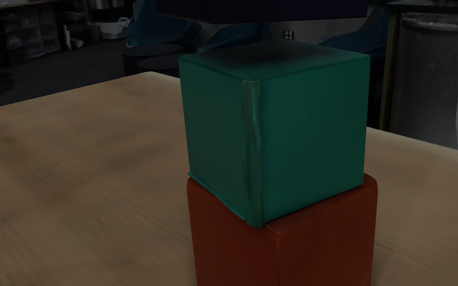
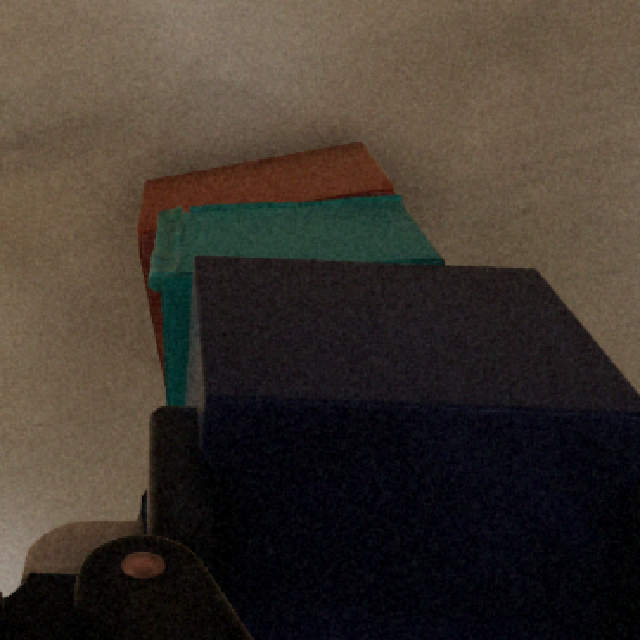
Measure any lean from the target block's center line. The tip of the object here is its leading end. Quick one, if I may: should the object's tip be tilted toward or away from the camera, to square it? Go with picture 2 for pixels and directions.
Away

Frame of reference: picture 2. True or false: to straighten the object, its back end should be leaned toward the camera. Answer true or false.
true

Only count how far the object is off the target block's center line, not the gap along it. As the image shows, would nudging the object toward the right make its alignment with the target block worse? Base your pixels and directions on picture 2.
Yes

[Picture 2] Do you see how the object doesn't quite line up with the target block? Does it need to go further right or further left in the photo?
It needs to go further left.

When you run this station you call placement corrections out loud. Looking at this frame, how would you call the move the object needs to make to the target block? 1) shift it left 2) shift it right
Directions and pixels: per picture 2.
1

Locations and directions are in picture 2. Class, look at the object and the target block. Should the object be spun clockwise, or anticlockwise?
anticlockwise
